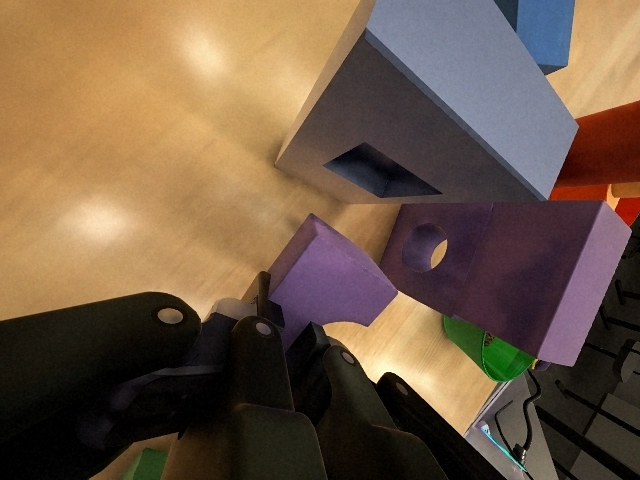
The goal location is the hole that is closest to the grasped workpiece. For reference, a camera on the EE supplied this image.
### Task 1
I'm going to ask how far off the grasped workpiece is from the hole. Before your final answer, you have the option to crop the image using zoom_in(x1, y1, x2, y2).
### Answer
zoom_in(170, 70, 520, 420)
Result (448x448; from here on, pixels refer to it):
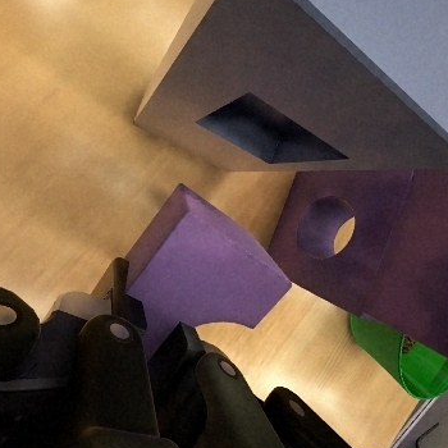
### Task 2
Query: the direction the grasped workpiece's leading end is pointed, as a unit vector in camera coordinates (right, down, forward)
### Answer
[0.60, -0.78, -0.19]
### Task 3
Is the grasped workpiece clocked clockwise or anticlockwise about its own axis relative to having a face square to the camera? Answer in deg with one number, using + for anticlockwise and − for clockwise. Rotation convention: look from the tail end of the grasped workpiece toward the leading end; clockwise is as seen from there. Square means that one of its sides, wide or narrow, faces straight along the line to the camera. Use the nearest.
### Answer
-23
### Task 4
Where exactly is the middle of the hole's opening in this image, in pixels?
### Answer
[262, 138]
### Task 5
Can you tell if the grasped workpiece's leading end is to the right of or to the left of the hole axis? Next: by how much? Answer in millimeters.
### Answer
1 mm right
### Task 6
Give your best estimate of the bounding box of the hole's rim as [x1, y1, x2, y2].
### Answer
[194, 91, 350, 164]
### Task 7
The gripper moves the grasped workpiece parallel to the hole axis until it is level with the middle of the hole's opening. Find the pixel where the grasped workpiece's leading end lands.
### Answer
[265, 135]
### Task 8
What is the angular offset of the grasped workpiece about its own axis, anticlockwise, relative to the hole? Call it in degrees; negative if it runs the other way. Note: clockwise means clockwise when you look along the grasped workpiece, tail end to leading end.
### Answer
+8
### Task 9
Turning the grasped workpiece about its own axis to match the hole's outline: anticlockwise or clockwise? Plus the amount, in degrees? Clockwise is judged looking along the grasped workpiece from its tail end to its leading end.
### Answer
8 deg clockwise
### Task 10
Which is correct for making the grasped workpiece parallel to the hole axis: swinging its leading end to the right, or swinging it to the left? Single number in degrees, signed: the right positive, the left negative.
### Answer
-17
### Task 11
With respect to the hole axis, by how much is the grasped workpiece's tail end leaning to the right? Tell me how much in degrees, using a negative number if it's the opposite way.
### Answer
-17
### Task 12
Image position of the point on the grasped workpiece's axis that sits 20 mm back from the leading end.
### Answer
[192, 269]
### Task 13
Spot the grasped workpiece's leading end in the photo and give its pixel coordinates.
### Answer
[229, 224]
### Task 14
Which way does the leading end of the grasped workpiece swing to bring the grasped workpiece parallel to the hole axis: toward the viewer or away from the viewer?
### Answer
Away
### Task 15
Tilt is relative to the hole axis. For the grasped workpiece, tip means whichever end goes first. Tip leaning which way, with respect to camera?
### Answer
Toward the camera.
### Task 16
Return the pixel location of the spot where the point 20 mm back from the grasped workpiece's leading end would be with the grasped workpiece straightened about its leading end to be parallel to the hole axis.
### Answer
[206, 280]
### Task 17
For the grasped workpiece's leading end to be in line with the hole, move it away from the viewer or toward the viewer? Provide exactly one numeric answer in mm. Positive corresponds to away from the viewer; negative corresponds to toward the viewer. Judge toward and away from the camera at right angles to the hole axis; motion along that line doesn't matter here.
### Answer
+3
